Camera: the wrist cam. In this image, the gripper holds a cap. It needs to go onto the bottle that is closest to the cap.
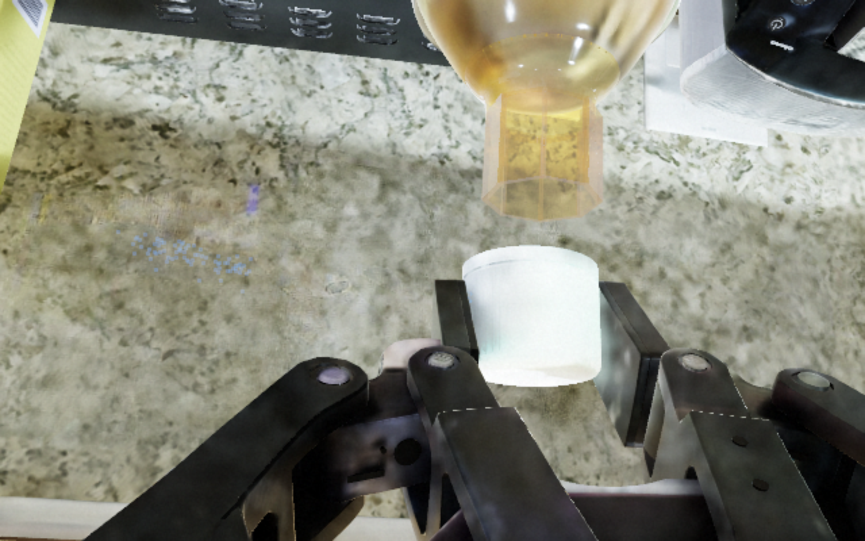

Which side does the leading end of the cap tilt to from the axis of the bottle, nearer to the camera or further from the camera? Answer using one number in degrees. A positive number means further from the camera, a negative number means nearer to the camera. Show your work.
Leading end at (529, 270)
20 mm back along its center line: (528, 352)
If it were straight, that would be at (527, 354)
The difference has a component of 1.1 px nearer to the camera
At about 0.82 px/mm, that's 1.1 / 0.82 = 1.3 mm
Its tail end leans asin(1.3 / 20) = 4° that way, so its leading end points further from the camera
=> 4
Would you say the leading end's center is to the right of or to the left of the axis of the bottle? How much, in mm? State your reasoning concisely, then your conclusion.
Leading end at (529, 270), bottle at (541, 201)
Gap along the axis ≈ 12.6 mm
Pushed straight on, it lands at (530, 220)
Its miss has a component of 10.9 px to the left
Scale that way ≈ 4.34 px/mm
Offset = 10.9 / 4.34 = 2.5 mm
=> 2.5 mm left
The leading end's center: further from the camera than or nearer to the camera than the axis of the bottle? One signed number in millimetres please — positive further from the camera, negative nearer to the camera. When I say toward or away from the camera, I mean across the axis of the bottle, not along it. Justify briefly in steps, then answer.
Leading end at (529, 270), bottle at (541, 201)
Gap along the axis ≈ 12.6 mm
Pushed straight on, it lands at (530, 220)
Its miss has a component of 19.5 px further from the camera
Scale that way ≈ 1.62 px/mm
Offset = 19.5 / 1.62 = 12.0 mm
=> 12.0
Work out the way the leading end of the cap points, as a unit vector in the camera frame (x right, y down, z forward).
[0.06, -0.93, 0.36]
